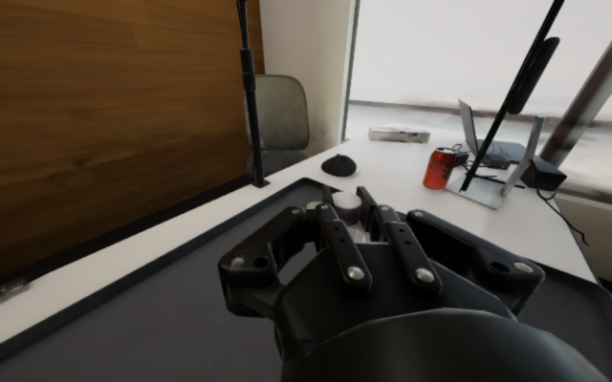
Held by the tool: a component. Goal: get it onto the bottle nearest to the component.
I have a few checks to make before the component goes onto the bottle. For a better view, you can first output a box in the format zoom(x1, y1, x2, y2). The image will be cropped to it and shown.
zoom(290, 180, 390, 280)
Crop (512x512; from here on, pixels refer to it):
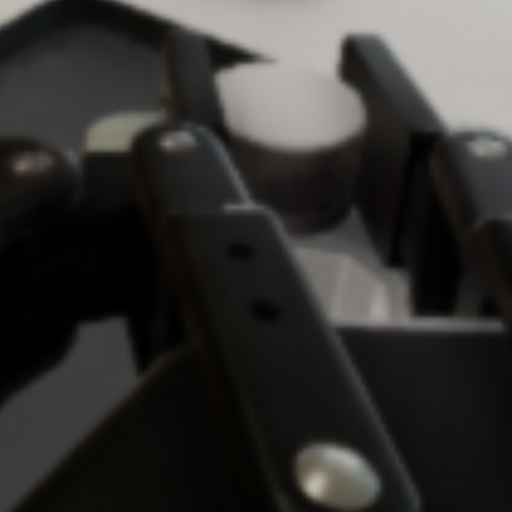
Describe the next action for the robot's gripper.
Move the component 10.2 mm to the right and 11.8 mm toward the viewer. Then guide it straight on.
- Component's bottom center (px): (271, 185)
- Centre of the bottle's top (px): (321, 293)
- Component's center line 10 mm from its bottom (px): (279, 134)
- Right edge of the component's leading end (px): (357, 201)
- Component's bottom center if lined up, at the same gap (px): (330, 242)
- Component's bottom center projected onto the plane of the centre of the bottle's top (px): (265, 233)
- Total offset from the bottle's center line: 15.6 mm
